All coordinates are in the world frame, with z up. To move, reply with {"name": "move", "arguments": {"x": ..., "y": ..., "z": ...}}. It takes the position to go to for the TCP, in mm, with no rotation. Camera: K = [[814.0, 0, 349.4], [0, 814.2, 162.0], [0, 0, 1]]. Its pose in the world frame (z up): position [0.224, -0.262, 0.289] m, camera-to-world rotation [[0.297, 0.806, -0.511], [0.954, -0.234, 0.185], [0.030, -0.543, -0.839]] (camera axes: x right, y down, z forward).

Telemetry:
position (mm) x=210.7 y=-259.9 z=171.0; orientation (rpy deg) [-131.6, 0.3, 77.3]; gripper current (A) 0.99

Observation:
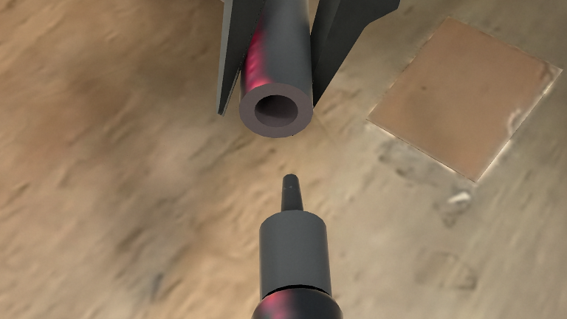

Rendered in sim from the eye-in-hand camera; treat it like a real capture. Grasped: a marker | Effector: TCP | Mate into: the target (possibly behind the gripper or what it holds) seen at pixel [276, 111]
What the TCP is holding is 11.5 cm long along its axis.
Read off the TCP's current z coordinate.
171.0
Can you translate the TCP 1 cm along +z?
{"name": "move", "arguments": {"x": 210.7, "y": -259.9, "z": 181.0}}
